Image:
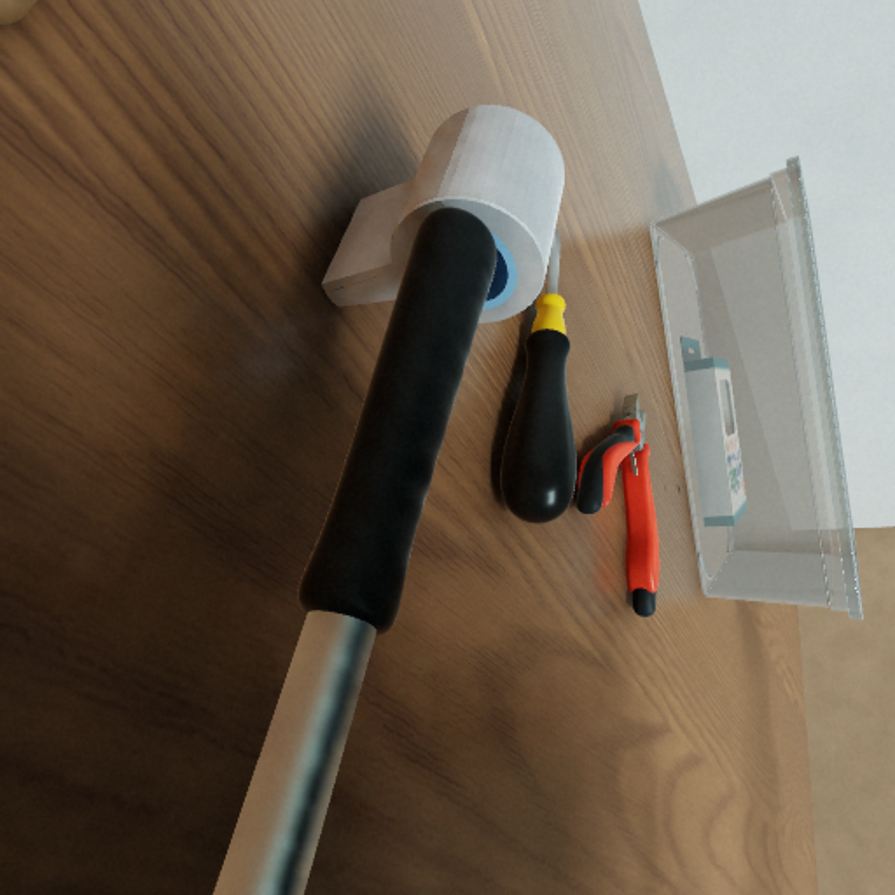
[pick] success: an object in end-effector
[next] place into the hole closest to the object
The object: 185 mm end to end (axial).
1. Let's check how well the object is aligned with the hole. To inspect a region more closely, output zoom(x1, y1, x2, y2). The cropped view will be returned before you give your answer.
zoom(180, 20, 650, 490)
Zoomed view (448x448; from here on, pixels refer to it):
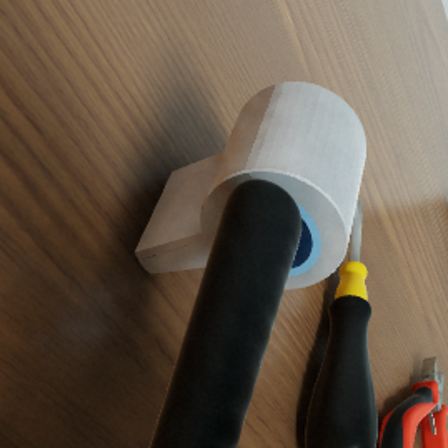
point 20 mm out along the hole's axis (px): (253, 298)

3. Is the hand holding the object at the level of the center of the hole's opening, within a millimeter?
yes
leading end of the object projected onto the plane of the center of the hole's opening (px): (268, 204)

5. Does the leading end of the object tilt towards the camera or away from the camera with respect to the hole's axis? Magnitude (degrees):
1° towards
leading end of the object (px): (267, 206)

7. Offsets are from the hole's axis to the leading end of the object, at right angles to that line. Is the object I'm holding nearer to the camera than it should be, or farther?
It's nearer than it should be.

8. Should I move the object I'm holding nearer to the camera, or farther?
I should move it farther.
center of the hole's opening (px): (272, 236)

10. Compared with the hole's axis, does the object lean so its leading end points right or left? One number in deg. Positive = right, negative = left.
0
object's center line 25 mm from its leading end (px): (242, 289)
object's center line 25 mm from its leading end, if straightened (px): (242, 287)
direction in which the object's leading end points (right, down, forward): [0.22, -0.84, 0.50]
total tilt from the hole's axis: 1°
